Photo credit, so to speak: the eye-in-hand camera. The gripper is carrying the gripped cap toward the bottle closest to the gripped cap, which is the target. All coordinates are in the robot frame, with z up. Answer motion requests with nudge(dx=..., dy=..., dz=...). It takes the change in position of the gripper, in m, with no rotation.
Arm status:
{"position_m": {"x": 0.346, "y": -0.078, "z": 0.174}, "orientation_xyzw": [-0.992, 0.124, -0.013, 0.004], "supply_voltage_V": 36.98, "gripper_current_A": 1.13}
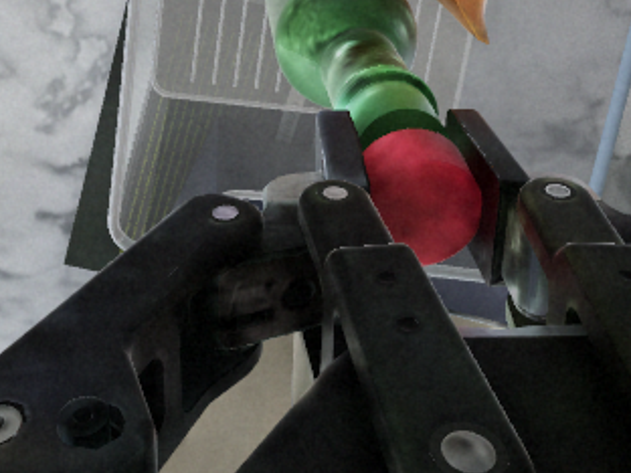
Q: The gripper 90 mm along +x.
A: nudge(dx=0.090, dy=0.000, dz=0.000)
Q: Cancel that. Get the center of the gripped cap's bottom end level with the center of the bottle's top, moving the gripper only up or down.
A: nudge(dx=0.000, dy=0.000, dz=-0.010)
